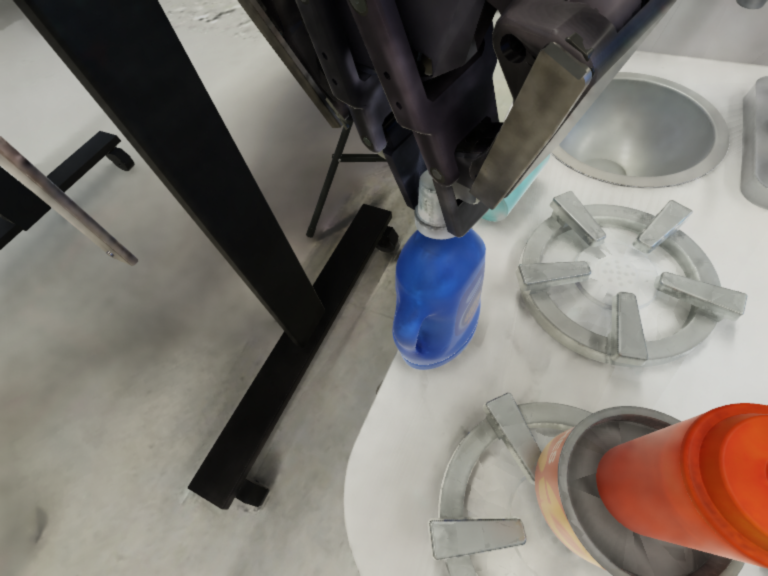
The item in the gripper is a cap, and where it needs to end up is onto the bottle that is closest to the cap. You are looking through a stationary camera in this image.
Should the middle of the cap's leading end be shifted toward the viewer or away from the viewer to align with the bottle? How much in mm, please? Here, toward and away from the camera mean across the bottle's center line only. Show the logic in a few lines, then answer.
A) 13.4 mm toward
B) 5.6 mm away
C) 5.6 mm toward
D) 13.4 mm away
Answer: Lower end at (441, 221), bottle at (437, 239)
Gap along the axis ≈ 7.0 mm
Pushed straight on, it lands at (441, 230)
Its miss has a component of 9.0 px away from the viewer
Scale that way ≈ 1.62 px/mm
Offset = 9.0 / 1.62 = 5.6 mm
Final answer: C
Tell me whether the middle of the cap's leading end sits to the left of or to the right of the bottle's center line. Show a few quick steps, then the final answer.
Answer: Lower end at (441, 221), bottle at (437, 239)
Gap along the axis ≈ 7.0 mm
Pushed straight on, it lands at (441, 230)
Its miss has a component of 3.5 px to the right
Scale that way ≈ 2.07 px/mm
Offset = 3.5 / 2.07 = 1.7 mm
Final answer: Right
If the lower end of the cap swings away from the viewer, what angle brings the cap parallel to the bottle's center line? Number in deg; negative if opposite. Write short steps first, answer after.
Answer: Lower end at (441, 221)
10 mm back along its center line: (441, 204)
If it were straight, that would be at (442, 206)
The difference has a component of 2.5 px away from the viewer
At about 1.66 px/mm, that's 2.5 / 1.66 = 1.5 mm
Its tail end leans asin(1.5 / 10) = 9° that way, so its lower end points toward the viewer
Final answer: 9
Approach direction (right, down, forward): [0.11, 0.51, 0.85]
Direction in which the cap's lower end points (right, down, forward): [0.12, 0.63, 0.77]
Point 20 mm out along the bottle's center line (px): (438, 211)
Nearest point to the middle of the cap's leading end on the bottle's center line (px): (438, 230)
